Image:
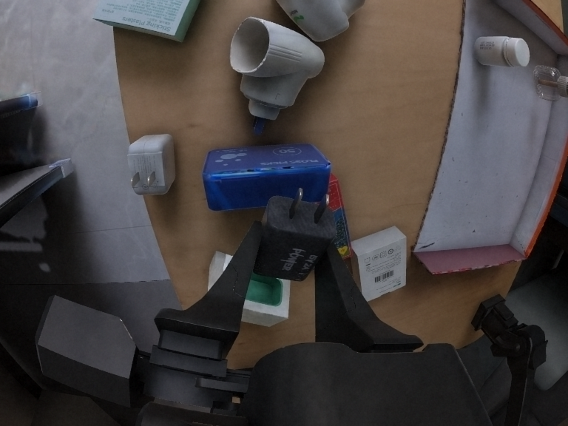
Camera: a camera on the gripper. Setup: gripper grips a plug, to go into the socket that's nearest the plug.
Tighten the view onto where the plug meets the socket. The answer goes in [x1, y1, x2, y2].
[150, 100, 400, 350]
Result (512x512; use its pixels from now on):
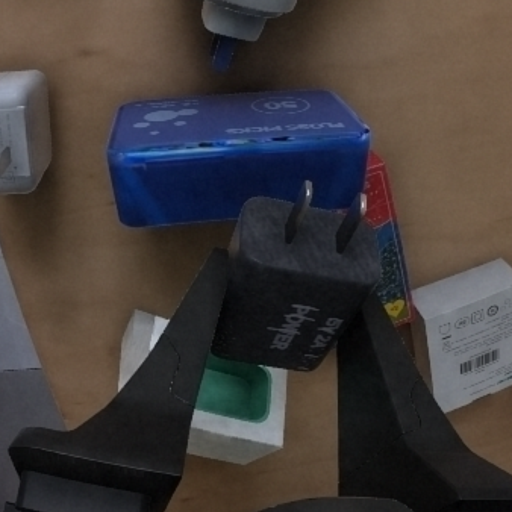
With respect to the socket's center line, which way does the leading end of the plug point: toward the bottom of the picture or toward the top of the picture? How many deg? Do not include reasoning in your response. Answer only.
down, 6.3°
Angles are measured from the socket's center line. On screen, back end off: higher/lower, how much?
Higher, 6.3°
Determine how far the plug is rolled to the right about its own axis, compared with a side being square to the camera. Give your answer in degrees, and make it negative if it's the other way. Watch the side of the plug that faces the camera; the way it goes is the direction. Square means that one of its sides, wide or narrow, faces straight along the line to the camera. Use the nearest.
21.3
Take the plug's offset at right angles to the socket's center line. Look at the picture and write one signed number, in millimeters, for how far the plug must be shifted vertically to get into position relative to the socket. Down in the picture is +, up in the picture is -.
-4.4 mm
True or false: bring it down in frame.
False
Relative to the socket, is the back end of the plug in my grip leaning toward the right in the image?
No
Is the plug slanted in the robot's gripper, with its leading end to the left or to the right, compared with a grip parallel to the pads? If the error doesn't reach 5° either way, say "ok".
ok
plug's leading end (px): (263, 335)
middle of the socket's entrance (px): (225, 384)
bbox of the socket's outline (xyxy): [178, 348, 268, 420]
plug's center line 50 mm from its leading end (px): (319, 225)
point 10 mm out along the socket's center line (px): (235, 376)
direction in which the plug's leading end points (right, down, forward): [-0.27, 0.65, 0.71]
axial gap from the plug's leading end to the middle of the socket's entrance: 56.1 mm
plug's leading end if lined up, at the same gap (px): (295, 329)
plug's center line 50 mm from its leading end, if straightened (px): (358, 253)
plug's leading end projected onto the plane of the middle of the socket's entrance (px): (198, 390)
